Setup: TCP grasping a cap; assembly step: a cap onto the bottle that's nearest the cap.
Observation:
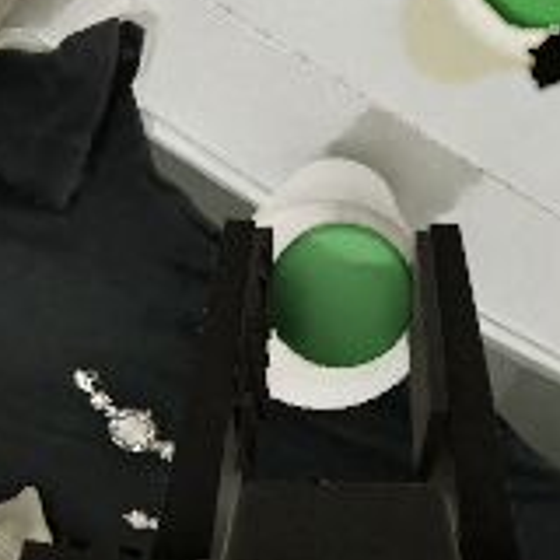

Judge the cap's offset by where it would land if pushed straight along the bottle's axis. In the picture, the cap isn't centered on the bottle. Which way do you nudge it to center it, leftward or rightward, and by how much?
Leftward, 4.7 mm

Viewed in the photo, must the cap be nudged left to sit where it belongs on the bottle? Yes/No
Yes

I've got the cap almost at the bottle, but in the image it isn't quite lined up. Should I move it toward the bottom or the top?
bottom

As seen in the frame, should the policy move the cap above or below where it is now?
Below

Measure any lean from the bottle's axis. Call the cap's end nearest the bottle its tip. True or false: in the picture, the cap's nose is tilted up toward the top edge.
False
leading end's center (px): [340, 283]
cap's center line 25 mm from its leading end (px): [340, 297]

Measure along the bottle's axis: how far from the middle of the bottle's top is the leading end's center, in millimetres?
Can't tell exactly at this size: roughly 16 to 38 mm. A closer look would help.
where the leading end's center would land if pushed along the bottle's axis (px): [340, 267]
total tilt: 6°
